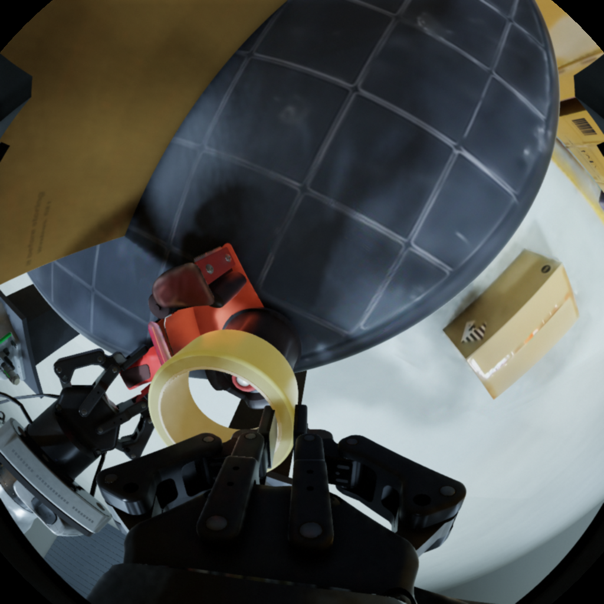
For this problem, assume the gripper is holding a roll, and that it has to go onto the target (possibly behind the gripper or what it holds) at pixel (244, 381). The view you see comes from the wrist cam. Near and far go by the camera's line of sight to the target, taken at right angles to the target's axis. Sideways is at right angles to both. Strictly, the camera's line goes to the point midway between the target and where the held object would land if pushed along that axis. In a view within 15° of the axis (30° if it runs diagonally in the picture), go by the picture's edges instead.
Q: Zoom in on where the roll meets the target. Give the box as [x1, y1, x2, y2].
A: [150, 250, 360, 460]
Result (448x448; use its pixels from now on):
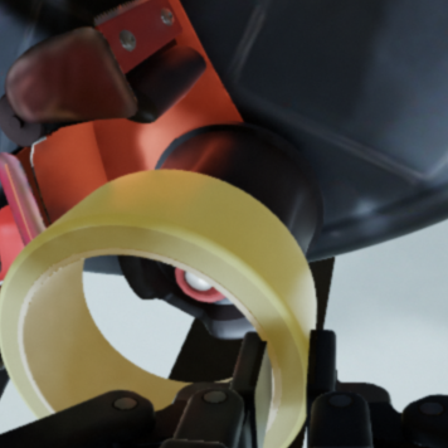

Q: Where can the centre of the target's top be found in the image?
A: (202, 280)

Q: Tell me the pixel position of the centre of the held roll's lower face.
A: (180, 298)

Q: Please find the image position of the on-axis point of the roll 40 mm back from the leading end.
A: (150, 358)

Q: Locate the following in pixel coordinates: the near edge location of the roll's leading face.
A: (235, 185)

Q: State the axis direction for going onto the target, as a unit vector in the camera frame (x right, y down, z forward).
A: [0.11, -0.36, 0.93]

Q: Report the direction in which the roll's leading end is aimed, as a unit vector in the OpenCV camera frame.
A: [0.01, -0.16, 0.99]

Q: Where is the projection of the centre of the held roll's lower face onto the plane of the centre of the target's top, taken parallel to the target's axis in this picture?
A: (189, 279)

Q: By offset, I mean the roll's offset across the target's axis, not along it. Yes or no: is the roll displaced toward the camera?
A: No

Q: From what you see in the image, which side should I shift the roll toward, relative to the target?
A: The right

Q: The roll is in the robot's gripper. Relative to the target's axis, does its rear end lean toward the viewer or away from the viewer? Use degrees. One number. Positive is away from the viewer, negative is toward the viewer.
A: -13

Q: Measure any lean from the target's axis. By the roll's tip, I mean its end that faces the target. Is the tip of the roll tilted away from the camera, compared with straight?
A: Yes

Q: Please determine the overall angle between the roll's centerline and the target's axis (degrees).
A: 13 degrees
